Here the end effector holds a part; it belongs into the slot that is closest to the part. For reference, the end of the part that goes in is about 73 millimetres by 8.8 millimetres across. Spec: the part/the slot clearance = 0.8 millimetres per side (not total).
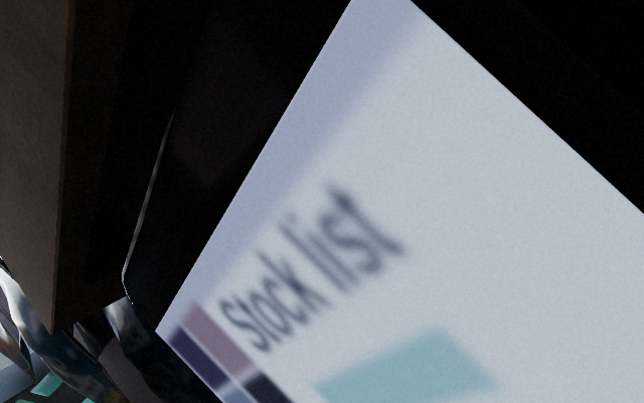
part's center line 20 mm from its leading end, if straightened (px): [263, 279]

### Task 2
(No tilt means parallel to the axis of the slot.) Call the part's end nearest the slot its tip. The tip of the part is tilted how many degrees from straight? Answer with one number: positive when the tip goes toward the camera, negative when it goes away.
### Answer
+4°

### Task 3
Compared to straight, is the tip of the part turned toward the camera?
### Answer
Yes
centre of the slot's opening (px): [147, 146]
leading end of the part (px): [172, 160]
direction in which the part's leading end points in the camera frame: [-0.71, -0.70, 0.06]
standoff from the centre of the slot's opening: 2.2 mm
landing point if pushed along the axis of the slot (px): [163, 148]
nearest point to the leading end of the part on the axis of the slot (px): [156, 159]
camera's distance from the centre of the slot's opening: 5.1 cm

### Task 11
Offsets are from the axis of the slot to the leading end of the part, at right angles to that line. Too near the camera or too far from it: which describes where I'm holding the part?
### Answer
Too far from it.

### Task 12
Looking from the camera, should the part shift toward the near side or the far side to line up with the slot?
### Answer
Near side

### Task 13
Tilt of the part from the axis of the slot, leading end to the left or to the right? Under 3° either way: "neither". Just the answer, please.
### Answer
left

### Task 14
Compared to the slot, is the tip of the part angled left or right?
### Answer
Left.
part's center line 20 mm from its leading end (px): [277, 267]
